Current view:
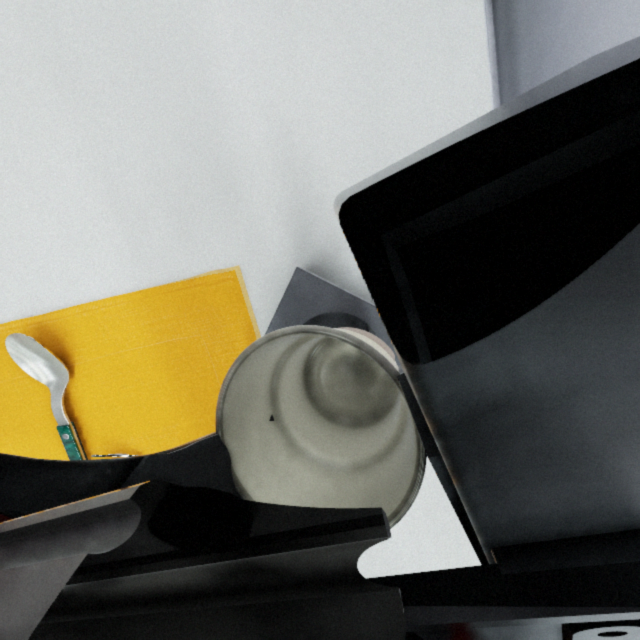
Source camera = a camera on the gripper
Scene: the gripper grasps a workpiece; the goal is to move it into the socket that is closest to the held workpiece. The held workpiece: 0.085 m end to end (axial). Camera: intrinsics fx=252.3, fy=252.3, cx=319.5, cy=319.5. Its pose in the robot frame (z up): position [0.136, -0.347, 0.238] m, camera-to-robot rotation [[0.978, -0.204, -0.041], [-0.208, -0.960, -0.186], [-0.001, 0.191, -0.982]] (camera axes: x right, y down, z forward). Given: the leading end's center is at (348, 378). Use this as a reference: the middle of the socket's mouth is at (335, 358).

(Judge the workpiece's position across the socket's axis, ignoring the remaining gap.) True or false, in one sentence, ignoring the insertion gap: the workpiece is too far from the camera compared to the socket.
True, it is too far from the camera.

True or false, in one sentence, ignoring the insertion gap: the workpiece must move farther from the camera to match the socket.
False, it must not move farther from the camera.

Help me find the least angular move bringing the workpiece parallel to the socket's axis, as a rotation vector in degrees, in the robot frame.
[13, 14, 0]

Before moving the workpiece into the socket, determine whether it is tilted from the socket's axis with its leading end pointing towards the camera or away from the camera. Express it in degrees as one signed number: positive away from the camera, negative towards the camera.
13.0

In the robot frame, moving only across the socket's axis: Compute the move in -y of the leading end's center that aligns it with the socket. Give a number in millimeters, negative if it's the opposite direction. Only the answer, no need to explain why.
-7

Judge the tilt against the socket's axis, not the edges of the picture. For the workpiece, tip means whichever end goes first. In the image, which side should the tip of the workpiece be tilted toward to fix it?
Left

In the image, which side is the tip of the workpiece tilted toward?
Right

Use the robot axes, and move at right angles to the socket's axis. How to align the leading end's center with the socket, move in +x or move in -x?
-x

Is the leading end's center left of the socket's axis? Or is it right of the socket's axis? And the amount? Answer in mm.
Right, 7 mm

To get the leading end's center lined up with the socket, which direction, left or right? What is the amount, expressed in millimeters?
Left, 7 mm

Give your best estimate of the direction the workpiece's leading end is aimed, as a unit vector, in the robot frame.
[0.24, -0.22, -0.95]
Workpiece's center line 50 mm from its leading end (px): (331, 403)
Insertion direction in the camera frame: [0.00, -0.19, 0.98]
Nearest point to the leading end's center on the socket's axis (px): (337, 370)
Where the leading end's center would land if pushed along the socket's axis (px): (345, 365)
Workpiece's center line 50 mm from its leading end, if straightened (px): (360, 421)
